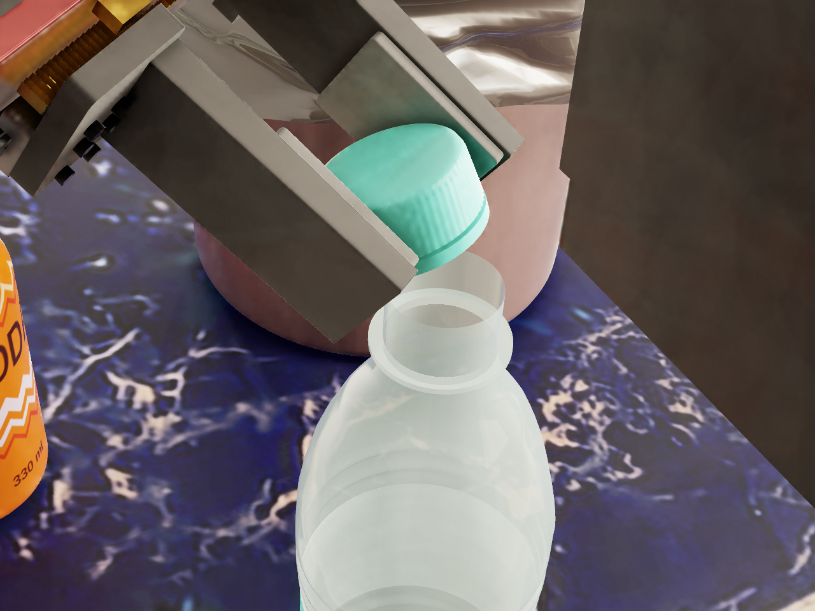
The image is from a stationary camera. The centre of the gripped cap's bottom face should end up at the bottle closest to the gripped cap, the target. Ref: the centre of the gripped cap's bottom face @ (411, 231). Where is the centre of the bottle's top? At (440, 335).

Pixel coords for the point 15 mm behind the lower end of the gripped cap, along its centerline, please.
(388, 171)

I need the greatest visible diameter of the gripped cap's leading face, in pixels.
162 px

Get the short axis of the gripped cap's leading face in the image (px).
82 px

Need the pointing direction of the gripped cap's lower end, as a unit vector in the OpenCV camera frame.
[0.31, 0.77, 0.55]

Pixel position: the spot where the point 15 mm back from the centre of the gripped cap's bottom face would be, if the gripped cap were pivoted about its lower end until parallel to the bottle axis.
(415, 173)

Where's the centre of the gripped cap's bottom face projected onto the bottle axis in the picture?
(449, 237)

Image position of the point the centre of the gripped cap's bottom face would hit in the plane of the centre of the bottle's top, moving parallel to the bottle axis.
(405, 329)

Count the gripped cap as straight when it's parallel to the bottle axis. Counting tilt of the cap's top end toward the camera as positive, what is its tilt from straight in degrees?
-6°

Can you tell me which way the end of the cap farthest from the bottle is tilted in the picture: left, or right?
Left

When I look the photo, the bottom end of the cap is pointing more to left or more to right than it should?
right

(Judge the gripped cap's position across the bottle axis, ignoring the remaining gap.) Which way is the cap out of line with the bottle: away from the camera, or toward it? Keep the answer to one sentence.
It is out of line away from the camera.

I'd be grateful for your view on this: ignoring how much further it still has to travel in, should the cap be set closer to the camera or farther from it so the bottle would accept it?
closer
